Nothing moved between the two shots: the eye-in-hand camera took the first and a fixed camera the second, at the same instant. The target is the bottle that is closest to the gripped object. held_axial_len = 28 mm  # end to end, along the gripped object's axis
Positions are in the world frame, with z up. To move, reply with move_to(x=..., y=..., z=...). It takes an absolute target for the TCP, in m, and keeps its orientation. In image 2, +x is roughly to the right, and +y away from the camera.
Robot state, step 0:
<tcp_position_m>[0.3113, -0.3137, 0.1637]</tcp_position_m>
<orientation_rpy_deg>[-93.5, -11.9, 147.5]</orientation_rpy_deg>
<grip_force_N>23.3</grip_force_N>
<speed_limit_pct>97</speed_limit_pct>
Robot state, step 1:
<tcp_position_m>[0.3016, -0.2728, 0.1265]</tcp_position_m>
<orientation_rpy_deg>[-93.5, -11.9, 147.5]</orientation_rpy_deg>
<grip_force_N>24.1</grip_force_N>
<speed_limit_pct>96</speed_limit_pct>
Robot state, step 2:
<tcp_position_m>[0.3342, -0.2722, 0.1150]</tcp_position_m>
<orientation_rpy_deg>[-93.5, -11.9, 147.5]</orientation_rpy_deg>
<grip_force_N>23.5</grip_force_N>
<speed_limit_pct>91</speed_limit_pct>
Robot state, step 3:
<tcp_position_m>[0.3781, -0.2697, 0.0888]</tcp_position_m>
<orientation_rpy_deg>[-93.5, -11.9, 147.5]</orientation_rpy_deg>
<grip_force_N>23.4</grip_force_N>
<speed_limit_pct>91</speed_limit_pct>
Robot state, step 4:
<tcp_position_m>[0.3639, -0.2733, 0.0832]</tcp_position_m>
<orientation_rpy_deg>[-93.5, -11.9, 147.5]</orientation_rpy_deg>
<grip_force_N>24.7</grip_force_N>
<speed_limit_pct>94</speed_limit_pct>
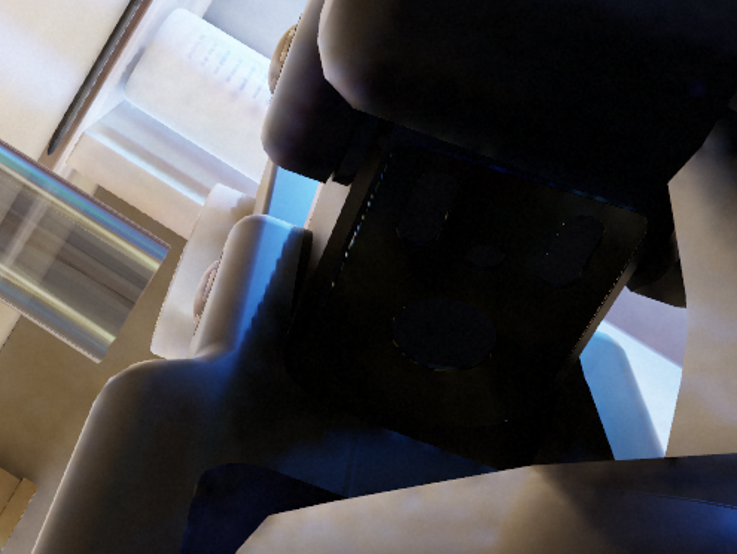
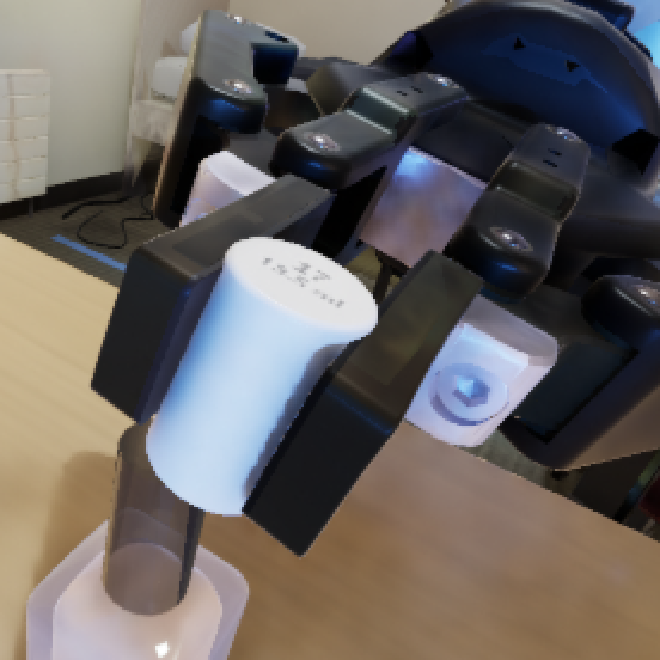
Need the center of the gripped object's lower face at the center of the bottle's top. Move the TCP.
move_to(x=0.3586, y=-0.2701, z=0.0812)
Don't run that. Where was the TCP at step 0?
[0.3113, -0.3137, 0.1637]
